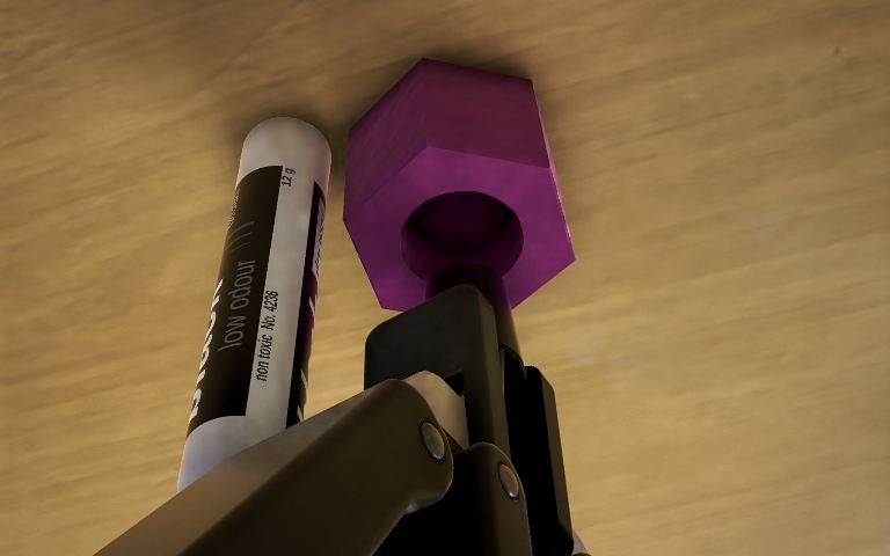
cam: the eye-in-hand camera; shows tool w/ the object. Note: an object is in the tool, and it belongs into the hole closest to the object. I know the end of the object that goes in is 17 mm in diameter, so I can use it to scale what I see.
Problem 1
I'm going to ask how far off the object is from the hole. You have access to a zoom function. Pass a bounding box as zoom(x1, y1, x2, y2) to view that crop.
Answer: zoom(380, 180, 640, 440)
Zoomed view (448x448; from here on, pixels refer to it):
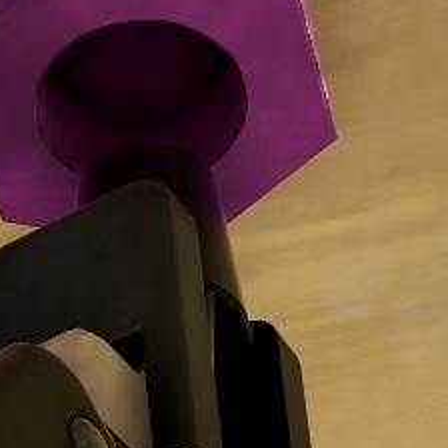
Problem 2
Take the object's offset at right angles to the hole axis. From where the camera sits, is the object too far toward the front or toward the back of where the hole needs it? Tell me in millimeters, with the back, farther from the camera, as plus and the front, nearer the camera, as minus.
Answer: +8 mm
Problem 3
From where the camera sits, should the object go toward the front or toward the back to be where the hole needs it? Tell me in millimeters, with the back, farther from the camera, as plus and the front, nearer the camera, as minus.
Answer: -8 mm
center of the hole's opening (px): [140, 107]
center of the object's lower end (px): [148, 194]
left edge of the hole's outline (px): [33, 117]
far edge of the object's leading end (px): [152, 247]
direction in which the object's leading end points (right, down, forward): [-0.03, -0.64, 0.77]
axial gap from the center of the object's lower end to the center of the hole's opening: 0.5 cm
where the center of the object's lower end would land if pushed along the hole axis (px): [145, 164]
